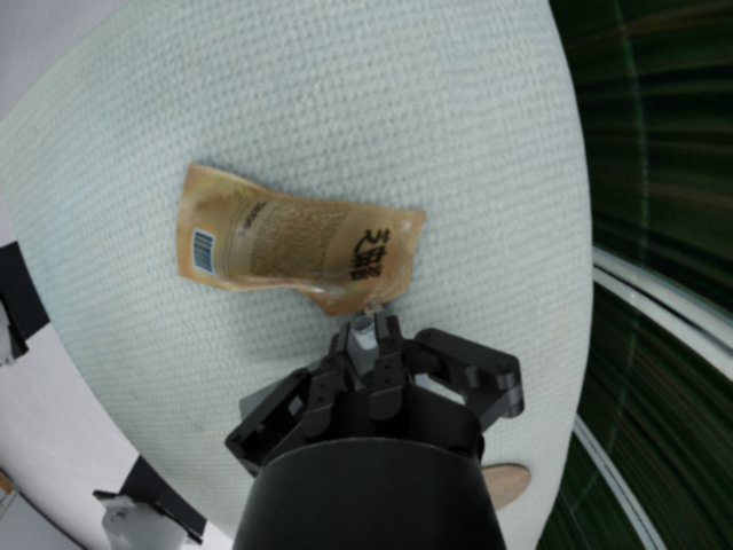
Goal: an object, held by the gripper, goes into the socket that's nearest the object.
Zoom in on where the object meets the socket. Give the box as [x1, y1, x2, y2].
[330, 310, 450, 430]
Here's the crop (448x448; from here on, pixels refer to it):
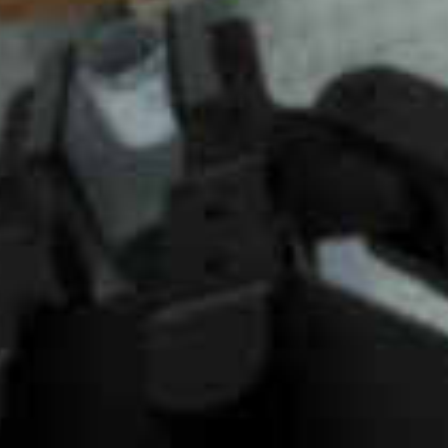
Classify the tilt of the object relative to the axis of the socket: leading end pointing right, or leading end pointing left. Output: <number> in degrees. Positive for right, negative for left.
3
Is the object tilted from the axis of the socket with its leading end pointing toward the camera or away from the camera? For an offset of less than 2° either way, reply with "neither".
Away
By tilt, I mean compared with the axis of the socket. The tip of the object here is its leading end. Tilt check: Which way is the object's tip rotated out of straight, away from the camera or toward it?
The tip is rotated 6° away from the camera.
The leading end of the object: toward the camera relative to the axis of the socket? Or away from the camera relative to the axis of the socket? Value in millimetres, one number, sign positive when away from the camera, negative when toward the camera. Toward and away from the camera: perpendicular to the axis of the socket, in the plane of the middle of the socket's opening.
0
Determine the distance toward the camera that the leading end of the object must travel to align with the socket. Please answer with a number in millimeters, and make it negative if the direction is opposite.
0
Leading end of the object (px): [155, 117]
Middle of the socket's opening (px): [156, 253]
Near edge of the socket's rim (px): [167, 280]
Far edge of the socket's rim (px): [146, 227]
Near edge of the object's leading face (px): [167, 142]
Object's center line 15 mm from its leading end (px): [124, 51]
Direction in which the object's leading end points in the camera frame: [0.35, 0.83, 0.44]
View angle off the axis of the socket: 53°
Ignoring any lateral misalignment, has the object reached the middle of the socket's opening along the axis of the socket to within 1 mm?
No
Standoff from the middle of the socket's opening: 27 mm
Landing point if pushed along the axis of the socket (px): [202, 233]
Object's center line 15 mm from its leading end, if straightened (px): [126, 45]
